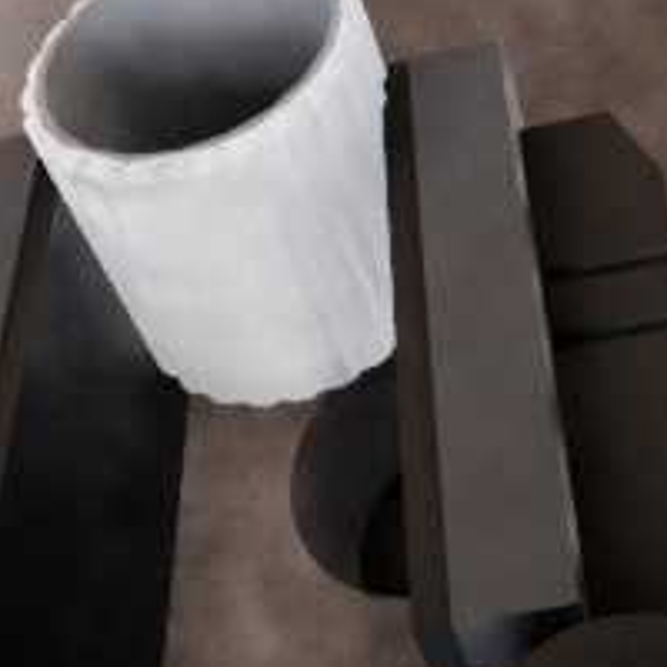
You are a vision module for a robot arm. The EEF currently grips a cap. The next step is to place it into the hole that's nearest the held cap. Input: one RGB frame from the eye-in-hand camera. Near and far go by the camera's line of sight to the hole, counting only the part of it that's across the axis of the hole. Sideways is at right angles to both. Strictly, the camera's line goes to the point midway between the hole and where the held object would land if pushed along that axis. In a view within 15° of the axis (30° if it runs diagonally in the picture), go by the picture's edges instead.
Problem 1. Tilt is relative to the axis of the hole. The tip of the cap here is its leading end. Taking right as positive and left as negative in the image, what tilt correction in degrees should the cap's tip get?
8°

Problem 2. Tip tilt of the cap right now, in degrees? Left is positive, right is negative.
+8°
